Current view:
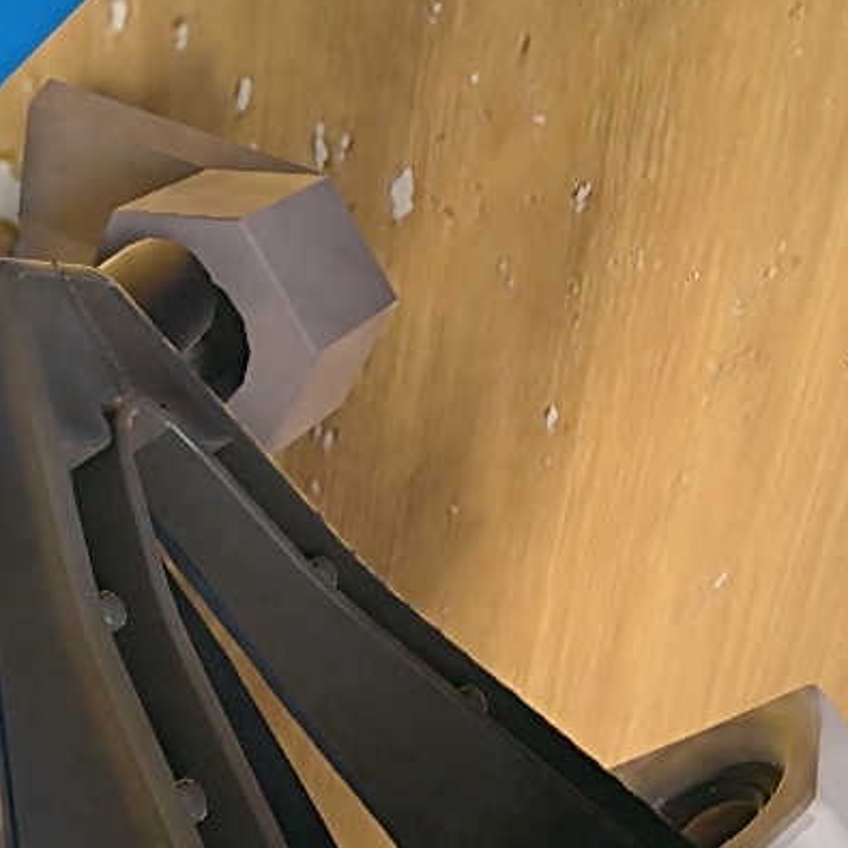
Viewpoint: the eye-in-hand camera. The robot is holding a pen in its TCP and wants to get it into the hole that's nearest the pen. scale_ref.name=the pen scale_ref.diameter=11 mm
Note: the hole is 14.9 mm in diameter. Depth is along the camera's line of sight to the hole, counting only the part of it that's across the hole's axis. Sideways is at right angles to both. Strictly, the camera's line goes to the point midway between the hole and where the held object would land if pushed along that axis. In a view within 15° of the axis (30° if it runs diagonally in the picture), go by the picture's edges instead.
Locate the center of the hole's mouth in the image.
(184, 340)
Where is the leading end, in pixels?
(167, 290)
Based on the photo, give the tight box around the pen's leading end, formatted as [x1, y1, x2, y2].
[114, 235, 221, 343]
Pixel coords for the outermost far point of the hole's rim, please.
(132, 367)
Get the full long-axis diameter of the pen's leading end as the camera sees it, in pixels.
114 px
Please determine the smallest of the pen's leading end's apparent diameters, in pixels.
98 px
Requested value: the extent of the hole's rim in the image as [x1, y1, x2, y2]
[121, 267, 249, 410]
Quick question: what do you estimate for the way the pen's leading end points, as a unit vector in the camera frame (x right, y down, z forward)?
[0.38, -0.37, 0.85]
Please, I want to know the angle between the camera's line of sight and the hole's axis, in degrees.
37°
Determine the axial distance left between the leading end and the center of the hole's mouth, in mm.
3.3 mm
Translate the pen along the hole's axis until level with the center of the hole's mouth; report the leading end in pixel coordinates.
(185, 280)
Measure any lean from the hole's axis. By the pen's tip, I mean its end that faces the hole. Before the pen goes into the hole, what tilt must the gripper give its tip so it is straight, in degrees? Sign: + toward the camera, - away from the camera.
+6°
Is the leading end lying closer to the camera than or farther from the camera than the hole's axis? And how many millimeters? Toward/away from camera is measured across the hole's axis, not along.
Closer, 3.6 mm
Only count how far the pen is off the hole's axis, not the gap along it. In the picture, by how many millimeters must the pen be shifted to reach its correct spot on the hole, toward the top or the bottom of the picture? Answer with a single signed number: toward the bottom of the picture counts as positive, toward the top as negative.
+5.0 mm
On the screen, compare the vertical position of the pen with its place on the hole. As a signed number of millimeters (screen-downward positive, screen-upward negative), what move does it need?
+5.0 mm
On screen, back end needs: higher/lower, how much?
Higher, 6°
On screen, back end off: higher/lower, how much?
Lower, 6°
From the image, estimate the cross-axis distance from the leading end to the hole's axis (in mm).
6.1 mm
